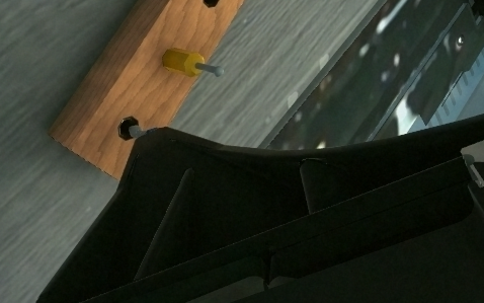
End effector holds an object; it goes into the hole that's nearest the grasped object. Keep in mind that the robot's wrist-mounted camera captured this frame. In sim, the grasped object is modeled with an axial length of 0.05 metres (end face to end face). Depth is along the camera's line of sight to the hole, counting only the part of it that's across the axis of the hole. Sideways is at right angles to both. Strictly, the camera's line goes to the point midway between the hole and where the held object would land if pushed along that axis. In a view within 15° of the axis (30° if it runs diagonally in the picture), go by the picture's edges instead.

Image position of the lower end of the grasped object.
(130, 128)

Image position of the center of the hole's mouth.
(128, 128)

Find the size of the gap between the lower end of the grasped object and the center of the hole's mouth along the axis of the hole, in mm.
5.4 mm

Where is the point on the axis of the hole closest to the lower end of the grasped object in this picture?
(135, 131)

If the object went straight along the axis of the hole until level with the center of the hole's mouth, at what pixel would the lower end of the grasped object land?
(123, 125)

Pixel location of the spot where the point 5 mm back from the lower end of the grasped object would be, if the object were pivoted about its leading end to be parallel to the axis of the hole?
(136, 131)

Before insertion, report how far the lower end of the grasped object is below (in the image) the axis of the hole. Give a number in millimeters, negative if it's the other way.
-0.2

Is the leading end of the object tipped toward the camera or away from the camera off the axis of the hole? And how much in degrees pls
away, 1°

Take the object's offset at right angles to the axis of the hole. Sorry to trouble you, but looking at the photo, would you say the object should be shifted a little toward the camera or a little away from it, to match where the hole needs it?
away

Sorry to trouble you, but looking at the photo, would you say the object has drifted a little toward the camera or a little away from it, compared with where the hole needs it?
toward
